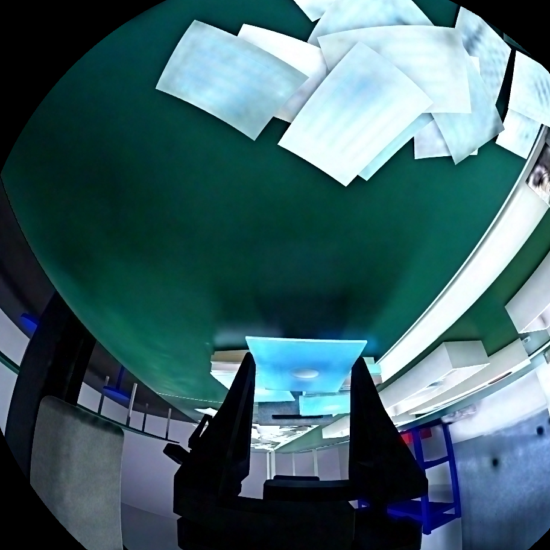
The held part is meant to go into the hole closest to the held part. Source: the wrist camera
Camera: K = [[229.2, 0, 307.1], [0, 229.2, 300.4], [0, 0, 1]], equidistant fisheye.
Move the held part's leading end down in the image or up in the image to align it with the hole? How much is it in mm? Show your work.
Leading end at (301, 390), hole at (297, 416)
Gap along the axis ≈ 102.0 mm
Pushed straight in, it lands at (296, 414)
Its miss has a component of 2.5 px up in the image
Scale that way ≈ 0.79 px/mm
Offset = 2.5 / 0.79 = 3.2 mm
Final answer: Down, 3.2 mm
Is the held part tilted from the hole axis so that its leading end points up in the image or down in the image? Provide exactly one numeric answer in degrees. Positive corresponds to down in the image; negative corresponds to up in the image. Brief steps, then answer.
Leading end at (301, 390)
50 mm back along its center line: (303, 368)
If it were straight, that would be at (306, 367)
The difference has a component of 1.4 px down in the image
At about 1.52 px/mm, that's 1.4 / 1.52 = 0.9 mm
Its back end leans asin(0.9 / 50) = 1° that way, so its leading end points up in the image
Final answer: -1
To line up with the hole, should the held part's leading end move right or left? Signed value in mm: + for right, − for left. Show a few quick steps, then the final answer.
Leading end at (301, 390), hole at (297, 416)
Gap along the axis ≈ 102.0 mm
Pushed straight in, it lands at (296, 414)
Its miss has a component of 1.3 px left
Scale that way ≈ 0.84 px/mm
Offset = 1.3 / 0.84 = 1.5 mm
Final answer: +1.5
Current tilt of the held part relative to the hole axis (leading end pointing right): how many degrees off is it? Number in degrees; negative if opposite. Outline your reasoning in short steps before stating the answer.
Leading end at (301, 390)
50 mm back along its center line: (303, 368)
If it were straight, that would be at (306, 367)
The difference has a component of 2.9 px left
At about 1.67 px/mm, that's 2.9 / 1.67 = 1.7 mm
Its back end leans asin(1.7 / 50) = 2° that way, so its leading end points right
Final answer: +2
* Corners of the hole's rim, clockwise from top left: (271, 414), (322, 413), (323, 417), (271, 419)
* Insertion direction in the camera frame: [-0.09, 0.63, 0.77]
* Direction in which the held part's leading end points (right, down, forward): [-0.05, 0.62, 0.79]
